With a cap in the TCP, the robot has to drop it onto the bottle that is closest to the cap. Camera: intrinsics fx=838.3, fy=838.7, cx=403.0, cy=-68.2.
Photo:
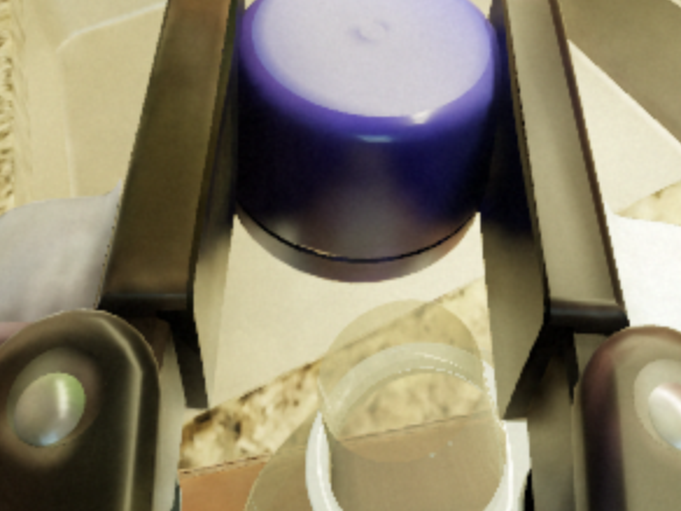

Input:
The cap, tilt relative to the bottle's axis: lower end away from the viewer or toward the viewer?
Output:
Away
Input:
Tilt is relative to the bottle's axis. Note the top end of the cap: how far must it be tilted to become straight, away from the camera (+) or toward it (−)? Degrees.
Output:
5.1°
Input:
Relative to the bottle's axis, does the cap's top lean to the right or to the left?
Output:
Right
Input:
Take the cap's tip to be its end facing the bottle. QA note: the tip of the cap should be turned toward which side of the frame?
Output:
Right
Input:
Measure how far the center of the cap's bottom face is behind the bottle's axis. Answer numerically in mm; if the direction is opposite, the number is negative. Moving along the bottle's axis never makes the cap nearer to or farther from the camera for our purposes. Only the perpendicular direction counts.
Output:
1.5
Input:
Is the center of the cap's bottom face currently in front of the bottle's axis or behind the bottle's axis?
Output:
Behind
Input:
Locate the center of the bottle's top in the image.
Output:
(399, 373)
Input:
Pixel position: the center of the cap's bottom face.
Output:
(355, 176)
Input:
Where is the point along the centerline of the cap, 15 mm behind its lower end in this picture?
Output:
(366, 79)
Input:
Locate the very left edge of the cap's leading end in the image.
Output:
(226, 189)
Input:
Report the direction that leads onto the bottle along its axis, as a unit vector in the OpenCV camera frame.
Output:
[0.14, 0.86, 0.50]
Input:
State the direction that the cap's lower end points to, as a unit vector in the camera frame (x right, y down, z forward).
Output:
[-0.11, 0.84, 0.53]
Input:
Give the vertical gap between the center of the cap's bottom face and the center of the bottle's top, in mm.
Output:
36.2
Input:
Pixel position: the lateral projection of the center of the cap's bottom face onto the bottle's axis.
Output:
(355, 186)
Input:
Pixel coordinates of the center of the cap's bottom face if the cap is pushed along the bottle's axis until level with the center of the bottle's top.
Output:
(399, 362)
